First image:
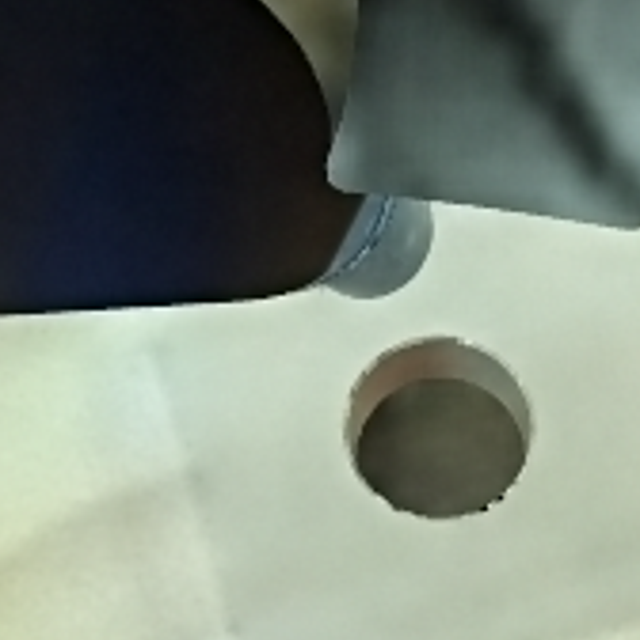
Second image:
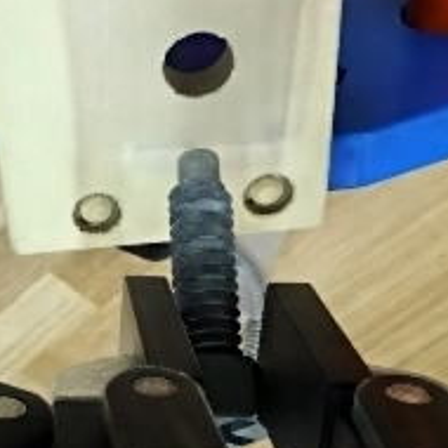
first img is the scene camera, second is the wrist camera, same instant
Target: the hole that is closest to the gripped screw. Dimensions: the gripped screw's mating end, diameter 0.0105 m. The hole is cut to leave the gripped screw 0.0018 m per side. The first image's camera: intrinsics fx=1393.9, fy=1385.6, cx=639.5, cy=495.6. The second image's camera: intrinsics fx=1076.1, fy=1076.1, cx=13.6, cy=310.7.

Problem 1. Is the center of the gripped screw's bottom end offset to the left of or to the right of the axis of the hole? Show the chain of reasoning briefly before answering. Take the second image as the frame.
Leading end at (197, 158), hole at (198, 65)
Gap along the axis ≈ 30.1 mm
Pushed straight in, it lands at (178, 77)
Its miss has a component of 22.4 px to the left
Scale that way ≈ 5.14 px/mm
Offset = 22.4 / 5.14 = 4.4 mm
=> left
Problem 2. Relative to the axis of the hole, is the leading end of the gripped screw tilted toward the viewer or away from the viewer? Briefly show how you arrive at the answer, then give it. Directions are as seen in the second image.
If it were straight, the gripped screw would be seen about 33° from end-on
It's seen about 57° from end-on
Its rear end leans 57 - 33 = 24° away from the viewer, so its leading end points toward the viewer
=> toward
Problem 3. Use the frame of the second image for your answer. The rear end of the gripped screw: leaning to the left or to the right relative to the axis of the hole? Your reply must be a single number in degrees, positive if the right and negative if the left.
-9
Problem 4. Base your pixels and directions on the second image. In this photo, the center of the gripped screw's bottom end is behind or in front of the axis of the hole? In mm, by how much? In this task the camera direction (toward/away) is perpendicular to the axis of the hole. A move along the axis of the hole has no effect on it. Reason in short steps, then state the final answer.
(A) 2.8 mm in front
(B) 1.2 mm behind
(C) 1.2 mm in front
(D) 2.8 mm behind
The second image: leading end at (197, 158), hole at (198, 65)
The first image: leading end at (376, 237), hole at (440, 427)
Let g be the gap along the axis, d the offset away from the second image's camera, and s the offset to the right in the second image
s ≈ -4.4 mm
In the second image it looks 15.5 mm out along the axis: 0.48 g + 0.87 d + 0.02 s = 15.5
In the first image it looks 10.7 mm out along the axis: 0.25 g - 0.48 d - 0.84 s = 10.7
Solving: g = 30.3 mm, d = 1.2 mm
=> B
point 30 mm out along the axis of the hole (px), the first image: (436, 291)
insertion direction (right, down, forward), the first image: [-0.13, 0.20, 0.97]
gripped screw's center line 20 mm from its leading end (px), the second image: (203, 257)
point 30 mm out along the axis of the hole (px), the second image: (220, 146)
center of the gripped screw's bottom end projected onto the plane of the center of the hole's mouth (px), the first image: (397, 388)
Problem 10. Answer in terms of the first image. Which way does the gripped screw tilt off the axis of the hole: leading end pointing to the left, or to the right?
right
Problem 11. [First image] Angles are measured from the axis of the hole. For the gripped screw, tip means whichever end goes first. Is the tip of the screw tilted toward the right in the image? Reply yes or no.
yes
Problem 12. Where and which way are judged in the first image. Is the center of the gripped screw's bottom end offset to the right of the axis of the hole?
no
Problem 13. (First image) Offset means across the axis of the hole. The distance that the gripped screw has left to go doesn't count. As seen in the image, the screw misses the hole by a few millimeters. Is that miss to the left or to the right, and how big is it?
To the left, 3.0 mm
